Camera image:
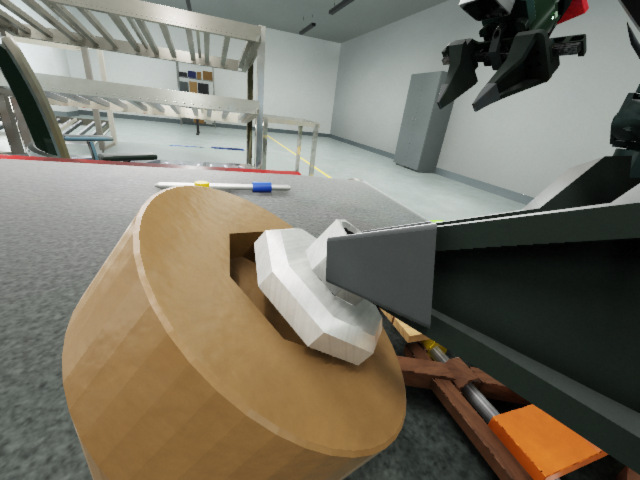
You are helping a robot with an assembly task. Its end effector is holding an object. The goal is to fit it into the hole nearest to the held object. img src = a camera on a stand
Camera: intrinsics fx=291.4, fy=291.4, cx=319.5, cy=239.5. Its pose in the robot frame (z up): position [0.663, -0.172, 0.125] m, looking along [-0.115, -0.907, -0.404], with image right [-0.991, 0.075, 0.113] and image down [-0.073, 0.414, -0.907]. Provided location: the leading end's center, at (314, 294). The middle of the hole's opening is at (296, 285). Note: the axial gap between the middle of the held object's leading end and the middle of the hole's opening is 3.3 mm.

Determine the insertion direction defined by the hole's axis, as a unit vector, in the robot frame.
[0.57, 0.00, -0.82]
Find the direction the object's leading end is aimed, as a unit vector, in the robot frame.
[0.58, -0.02, -0.81]
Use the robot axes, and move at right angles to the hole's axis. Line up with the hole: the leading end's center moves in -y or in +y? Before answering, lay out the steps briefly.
Move right ≈ -6.0 mm, along [-0.75, 0.42, -0.51]
Move away from the camera ≈ 2.2 mm, along [-0.34, -0.91, -0.23]
y: -6.0 × 0.42 + 2.2 × -0.91 = -4.5 mm
Final answer: -y
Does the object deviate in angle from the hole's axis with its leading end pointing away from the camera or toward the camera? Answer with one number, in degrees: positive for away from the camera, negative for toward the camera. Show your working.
Leading end at (314, 294)
10 mm back along its center line: (335, 273)
If it were straight, that would be at (335, 272)
The difference has a component of 0.1 px toward the camera
At about 1.01 px/mm, that's 0.1 / 1.01 = 0.1 mm
Its back end leans asin(0.1 / 10) = 1° that way, so its leading end points away from the camera
Final answer: 1
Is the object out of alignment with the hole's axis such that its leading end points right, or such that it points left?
left
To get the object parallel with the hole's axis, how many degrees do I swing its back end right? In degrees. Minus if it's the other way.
-2
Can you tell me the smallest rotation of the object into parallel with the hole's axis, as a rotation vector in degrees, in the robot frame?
[1, 1, 1]
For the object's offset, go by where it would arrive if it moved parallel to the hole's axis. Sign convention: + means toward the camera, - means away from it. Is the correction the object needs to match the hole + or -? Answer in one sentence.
The correction is -.
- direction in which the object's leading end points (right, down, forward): [-0.67, 0.68, 0.28]
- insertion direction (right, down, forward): [-0.65, 0.71, 0.27]
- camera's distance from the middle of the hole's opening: 9.8 cm
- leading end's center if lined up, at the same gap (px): (302, 278)
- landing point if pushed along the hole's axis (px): (307, 300)
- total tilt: 2°
